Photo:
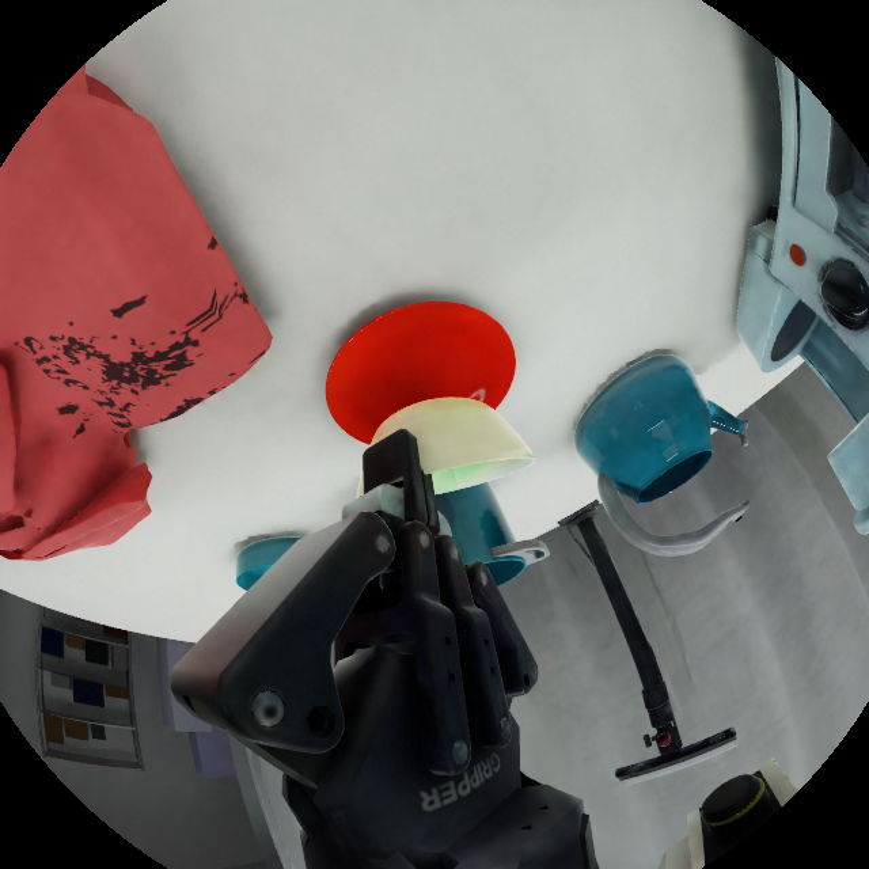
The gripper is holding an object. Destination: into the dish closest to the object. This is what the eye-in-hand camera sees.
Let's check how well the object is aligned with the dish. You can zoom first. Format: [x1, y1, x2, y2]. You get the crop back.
[270, 210, 610, 550]
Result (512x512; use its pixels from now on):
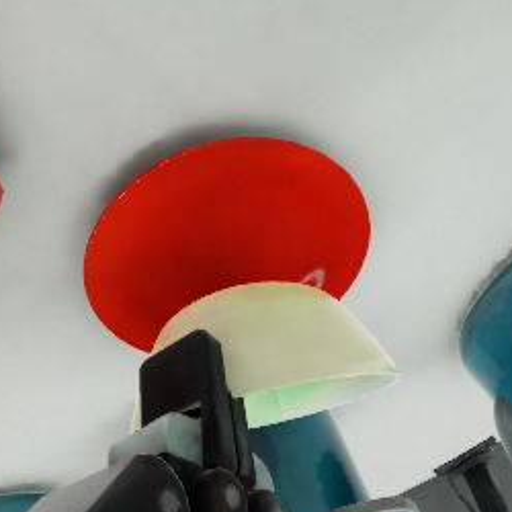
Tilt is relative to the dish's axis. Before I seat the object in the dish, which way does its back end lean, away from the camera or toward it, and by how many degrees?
Away from the camera, by 22 degrees.
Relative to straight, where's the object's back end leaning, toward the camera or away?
It's leaning away from the camera.
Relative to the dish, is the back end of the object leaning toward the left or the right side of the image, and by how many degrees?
Toward the left side, 6 degrees
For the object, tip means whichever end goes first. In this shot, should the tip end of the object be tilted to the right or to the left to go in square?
It should be tilted to the left.
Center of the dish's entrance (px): (229, 268)
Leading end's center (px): (241, 301)
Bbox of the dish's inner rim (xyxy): [100, 159, 348, 349]
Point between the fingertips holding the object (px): (187, 355)
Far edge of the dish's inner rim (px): (254, 340)
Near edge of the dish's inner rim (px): (193, 166)
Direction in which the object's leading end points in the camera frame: [-0.21, -0.94, 0.26]
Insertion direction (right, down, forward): [-0.26, -0.76, 0.60]
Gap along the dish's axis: 16 mm
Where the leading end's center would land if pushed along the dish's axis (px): (230, 267)
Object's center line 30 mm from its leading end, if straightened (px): (268, 377)
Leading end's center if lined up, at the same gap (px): (241, 302)
